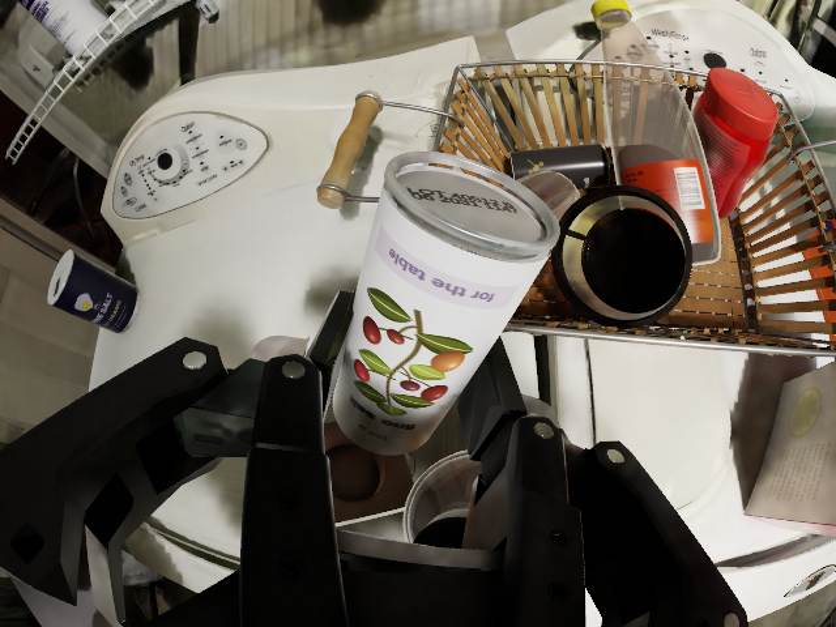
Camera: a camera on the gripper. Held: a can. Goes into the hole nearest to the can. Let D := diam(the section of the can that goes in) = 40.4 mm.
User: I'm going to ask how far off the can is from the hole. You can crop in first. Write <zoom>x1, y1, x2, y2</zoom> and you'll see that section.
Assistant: <zoom>210, 80, 680, 550</zoom>
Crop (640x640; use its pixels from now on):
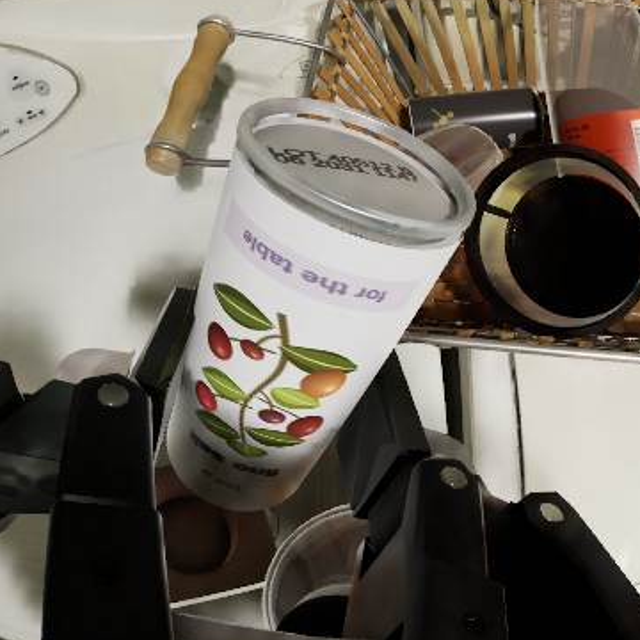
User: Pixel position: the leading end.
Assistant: (238, 444)
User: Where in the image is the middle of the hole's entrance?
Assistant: (192, 529)
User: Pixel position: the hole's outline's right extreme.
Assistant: (238, 534)
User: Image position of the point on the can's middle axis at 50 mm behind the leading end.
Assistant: (292, 321)
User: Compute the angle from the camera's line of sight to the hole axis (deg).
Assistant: 14.9 degrees
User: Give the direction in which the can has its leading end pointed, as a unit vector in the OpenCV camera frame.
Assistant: [-0.28, 0.69, 0.66]
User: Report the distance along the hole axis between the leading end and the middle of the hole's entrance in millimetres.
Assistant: Unclear when looking along the axis: about 98 to 123 mm. A look from the side would help.
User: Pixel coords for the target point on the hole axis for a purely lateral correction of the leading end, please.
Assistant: (237, 445)
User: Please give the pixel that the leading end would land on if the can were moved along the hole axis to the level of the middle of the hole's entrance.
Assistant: (193, 529)
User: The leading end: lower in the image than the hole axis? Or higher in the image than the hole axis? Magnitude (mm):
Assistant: higher, 0.3 mm
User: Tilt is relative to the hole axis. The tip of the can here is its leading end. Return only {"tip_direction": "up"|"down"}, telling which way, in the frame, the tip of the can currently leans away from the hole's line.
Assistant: {"tip_direction": "down"}
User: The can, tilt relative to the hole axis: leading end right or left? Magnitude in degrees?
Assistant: left, 0.3 degrees
